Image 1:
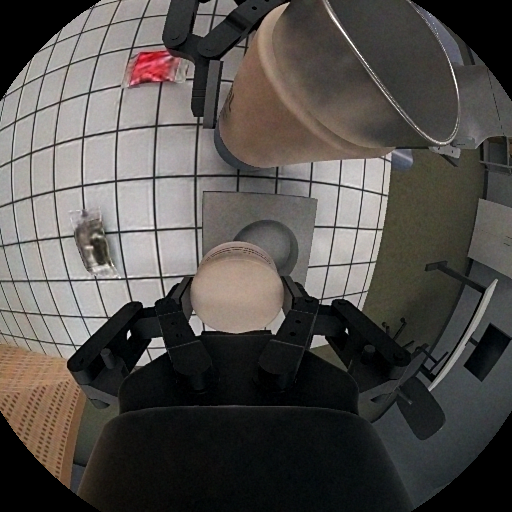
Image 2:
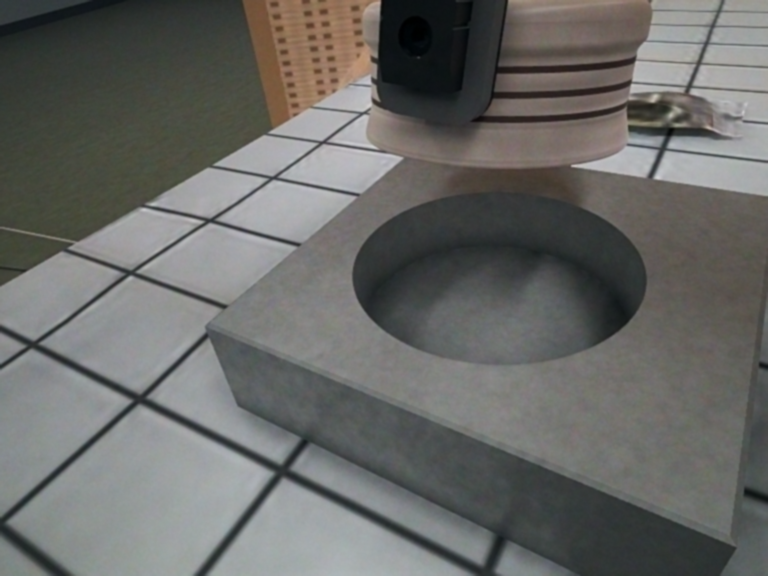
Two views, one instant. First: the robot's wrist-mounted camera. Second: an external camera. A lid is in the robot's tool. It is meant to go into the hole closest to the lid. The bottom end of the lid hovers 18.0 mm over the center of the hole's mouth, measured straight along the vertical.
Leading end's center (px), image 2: (491, 134)
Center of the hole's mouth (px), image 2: (492, 261)
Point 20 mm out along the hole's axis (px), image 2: (494, 184)

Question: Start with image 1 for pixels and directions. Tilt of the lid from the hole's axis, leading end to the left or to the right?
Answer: Right

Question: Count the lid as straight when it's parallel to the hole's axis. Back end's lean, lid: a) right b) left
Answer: b

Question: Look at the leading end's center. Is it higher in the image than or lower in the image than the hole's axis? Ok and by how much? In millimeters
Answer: Lower, 10.3 mm

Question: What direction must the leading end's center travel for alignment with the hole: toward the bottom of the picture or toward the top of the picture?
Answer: Up
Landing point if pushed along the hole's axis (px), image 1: (233, 270)

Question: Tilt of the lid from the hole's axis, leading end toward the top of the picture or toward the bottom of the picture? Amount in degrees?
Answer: 0 degrees
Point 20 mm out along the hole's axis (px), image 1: (272, 265)
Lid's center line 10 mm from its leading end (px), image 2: (494, 93)
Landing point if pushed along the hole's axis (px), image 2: (490, 196)
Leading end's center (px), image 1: (237, 280)

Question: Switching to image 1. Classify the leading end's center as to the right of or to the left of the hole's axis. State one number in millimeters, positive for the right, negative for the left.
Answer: -28.9

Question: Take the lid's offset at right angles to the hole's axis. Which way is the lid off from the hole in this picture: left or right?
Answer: left
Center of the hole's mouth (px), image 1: (265, 256)
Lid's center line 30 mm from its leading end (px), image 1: (237, 301)

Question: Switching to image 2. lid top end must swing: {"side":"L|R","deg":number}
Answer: {"side":"L","deg":3}

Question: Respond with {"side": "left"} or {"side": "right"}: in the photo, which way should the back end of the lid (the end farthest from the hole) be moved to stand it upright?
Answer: {"side": "left"}
